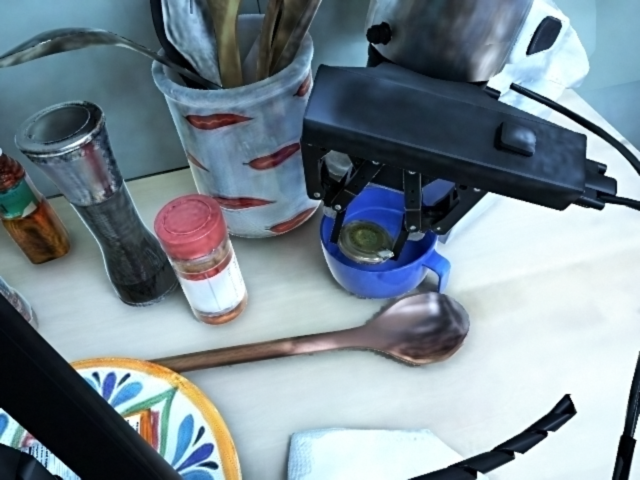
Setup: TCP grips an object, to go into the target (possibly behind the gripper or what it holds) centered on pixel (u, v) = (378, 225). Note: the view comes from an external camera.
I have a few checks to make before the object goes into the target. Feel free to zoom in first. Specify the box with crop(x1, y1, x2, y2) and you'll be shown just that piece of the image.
crop(190, 60, 480, 350)
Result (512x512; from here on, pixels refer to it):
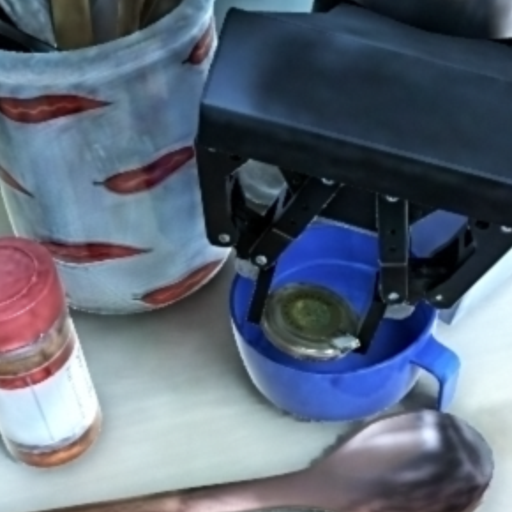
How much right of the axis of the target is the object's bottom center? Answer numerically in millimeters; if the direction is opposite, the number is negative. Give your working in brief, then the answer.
Bottom at (309, 324), target at (332, 292)
Gap along the axis ≈ 14.4 mm
Pushed straight in, it lands at (310, 343)
Its miss has a component of 24.2 px left
Scale that way ≈ 1.99 px/mm
Offset = 24.2 / 1.99 = 12.2 mm
So: -12.2
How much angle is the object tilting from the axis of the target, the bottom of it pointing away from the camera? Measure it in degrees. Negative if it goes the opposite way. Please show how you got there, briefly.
Bottom at (309, 324)
10 mm back along its center line: (313, 309)
If it were straight, that would be at (308, 310)
The difference has a component of 0.9 px away from the camera
At about 1.56 px/mm, that's 0.9 / 1.56 = 0.6 mm
Its tail end leans asin(0.6 / 10) = 3° that way, so its bottom points towards the camera
So: -3
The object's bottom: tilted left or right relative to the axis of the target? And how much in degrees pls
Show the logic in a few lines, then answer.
Bottom at (309, 324)
10 mm back along its center line: (313, 309)
If it were straight, that would be at (308, 310)
The difference has a component of 5.2 px right
At about 2.12 px/mm, that's 5.2 / 2.12 = 2.5 mm
Its tail end leans asin(2.5 / 10) = 14° that way, so its bottom points left
So: Left, 14°
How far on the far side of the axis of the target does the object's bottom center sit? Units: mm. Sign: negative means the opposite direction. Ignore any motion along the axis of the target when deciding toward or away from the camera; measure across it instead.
-33.8
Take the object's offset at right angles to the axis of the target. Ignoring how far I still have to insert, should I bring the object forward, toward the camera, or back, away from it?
I should bring it back.
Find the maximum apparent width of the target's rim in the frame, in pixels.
199 px
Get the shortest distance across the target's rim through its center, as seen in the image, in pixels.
144 px
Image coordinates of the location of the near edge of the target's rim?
(336, 371)
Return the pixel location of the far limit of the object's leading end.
(307, 289)
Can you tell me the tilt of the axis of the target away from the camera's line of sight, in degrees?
43°
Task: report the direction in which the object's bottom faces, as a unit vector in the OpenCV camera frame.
[-0.15, 0.70, 0.70]
